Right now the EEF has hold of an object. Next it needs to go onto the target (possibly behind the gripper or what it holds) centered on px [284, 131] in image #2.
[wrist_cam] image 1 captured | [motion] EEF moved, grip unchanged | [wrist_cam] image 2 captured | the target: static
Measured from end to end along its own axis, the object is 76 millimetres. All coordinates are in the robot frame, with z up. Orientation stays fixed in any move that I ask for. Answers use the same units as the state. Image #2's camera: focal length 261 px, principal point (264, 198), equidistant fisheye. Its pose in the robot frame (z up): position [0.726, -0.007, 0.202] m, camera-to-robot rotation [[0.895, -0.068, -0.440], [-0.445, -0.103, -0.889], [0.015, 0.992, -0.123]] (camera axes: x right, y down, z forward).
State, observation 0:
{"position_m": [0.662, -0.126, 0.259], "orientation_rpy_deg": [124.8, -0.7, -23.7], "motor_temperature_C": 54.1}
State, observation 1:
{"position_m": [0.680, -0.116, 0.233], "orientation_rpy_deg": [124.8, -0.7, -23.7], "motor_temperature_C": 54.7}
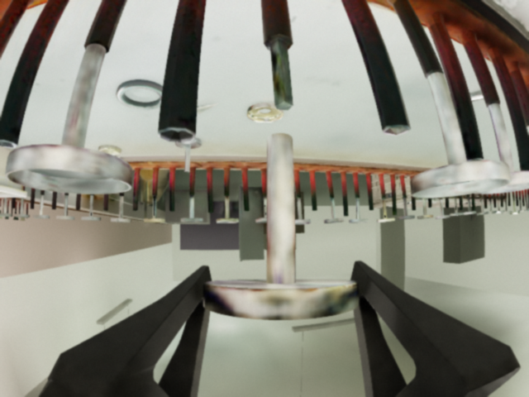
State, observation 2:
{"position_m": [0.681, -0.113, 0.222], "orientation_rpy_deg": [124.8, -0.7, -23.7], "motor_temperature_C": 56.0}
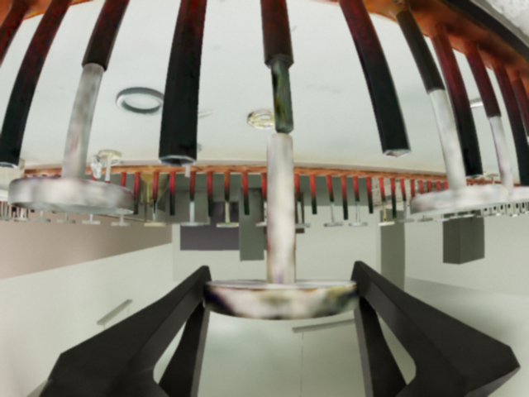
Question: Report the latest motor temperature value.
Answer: 56.0 C

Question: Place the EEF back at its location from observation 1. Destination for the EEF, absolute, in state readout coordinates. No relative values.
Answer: [0.680, -0.116, 0.233]
